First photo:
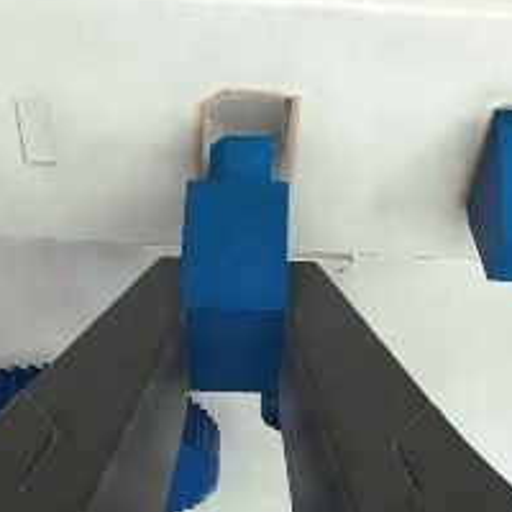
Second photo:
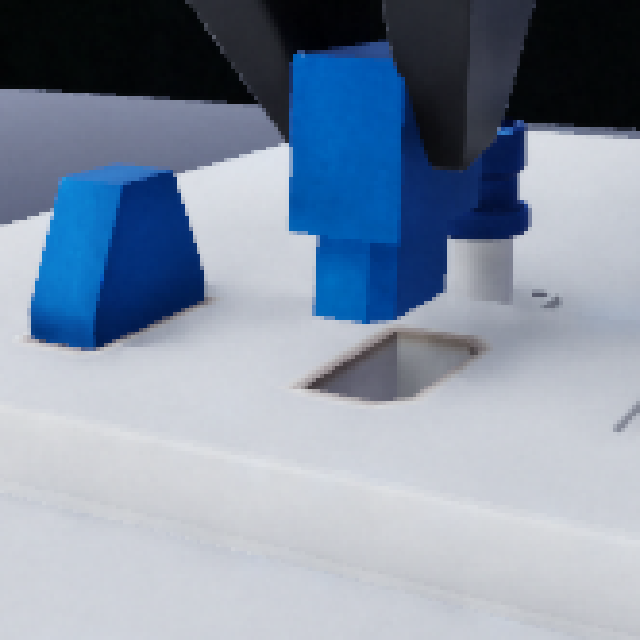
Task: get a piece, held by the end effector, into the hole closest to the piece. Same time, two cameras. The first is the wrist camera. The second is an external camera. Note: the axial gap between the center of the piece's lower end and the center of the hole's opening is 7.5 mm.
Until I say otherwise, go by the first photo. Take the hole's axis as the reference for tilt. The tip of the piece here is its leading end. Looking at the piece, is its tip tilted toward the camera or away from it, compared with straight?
toward

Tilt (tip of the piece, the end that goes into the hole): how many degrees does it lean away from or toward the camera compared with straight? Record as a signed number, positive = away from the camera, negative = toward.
-2.4°

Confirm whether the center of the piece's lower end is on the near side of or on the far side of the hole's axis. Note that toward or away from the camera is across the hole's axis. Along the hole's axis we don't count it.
near side

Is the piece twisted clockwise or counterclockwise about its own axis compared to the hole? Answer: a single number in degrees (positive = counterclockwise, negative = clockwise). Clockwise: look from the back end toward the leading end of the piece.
+3.4

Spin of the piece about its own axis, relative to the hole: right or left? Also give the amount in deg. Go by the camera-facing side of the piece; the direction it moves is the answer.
3.4° left
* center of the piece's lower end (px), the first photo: (242, 175)
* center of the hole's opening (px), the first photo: (244, 146)
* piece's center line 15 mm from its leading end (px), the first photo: (237, 274)
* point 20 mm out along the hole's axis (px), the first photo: (241, 268)
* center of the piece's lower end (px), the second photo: (386, 301)
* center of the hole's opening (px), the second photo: (398, 363)
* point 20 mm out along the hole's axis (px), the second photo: (397, 174)
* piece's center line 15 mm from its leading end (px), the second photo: (390, 155)
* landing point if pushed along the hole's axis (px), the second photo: (387, 373)
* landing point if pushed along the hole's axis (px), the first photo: (243, 132)
